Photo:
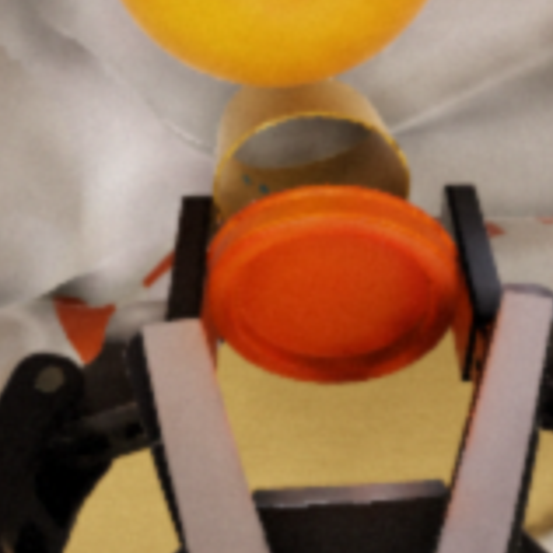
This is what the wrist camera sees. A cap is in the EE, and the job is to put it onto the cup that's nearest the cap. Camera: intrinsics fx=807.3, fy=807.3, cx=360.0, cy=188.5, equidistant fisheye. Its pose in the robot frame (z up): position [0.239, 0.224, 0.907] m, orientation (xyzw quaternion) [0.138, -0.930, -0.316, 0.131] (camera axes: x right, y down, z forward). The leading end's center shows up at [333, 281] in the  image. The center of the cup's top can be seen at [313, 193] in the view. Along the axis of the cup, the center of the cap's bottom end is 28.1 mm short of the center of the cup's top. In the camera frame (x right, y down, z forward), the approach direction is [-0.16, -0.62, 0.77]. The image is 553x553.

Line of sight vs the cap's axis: 45°
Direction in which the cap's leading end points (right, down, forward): [-0.04, -0.62, 0.79]
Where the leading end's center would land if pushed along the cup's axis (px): [317, 195]

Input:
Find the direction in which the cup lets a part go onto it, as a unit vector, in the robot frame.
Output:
[0.00, 0.00, -1.00]

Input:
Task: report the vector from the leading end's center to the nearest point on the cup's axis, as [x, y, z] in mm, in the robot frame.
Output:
[0.9, -0.3, 0.0]

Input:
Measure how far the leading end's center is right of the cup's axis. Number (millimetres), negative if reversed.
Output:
1

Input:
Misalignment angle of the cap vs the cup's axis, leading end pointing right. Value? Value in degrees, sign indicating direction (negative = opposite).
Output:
7

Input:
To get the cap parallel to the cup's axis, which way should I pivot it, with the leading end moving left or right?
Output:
Left
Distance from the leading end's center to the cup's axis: 1 mm
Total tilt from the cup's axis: 7°
